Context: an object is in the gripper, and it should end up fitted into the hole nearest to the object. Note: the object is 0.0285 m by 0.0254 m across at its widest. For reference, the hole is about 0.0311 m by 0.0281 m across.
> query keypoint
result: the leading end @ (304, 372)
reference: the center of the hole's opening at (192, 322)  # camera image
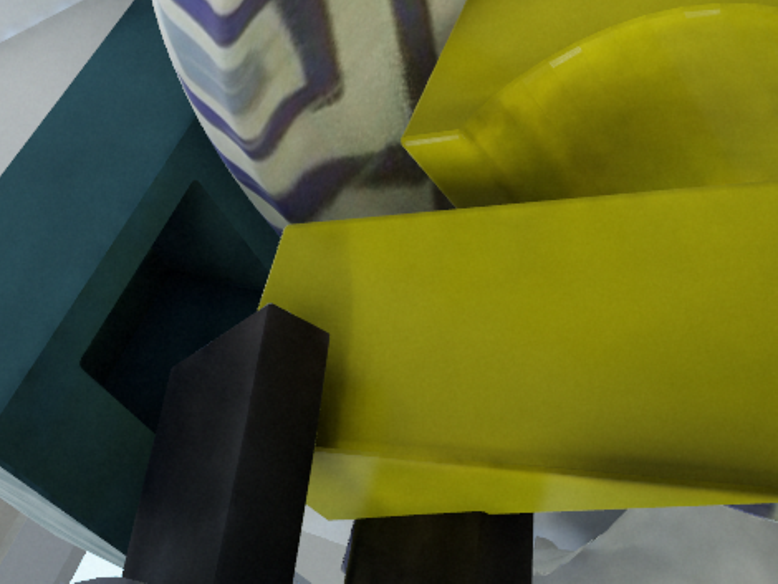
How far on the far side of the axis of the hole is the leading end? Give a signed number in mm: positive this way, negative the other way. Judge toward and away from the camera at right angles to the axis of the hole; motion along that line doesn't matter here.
-1.9
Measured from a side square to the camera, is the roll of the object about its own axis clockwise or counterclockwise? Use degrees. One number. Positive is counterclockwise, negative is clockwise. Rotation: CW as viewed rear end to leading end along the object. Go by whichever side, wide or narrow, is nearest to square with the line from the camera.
-26
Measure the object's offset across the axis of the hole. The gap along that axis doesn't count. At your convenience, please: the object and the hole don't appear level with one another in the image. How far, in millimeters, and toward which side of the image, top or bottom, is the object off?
Toward the bottom, 3.2 mm
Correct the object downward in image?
No
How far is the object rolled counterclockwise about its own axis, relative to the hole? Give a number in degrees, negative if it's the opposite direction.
4
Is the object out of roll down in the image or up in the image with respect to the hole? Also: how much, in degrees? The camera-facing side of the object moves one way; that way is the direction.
4° down
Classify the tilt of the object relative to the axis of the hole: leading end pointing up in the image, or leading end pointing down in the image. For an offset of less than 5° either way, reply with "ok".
Down
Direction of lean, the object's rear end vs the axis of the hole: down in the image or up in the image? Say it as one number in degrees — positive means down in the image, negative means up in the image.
-10
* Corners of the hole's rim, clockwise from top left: (195, 176), (282, 289), (189, 465), (77, 364)
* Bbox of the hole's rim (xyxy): [77, 176, 282, 465]
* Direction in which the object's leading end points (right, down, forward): [-0.79, 0.10, 0.60]
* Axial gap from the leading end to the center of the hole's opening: 22.2 mm
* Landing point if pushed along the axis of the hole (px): (178, 342)
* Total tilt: 10°
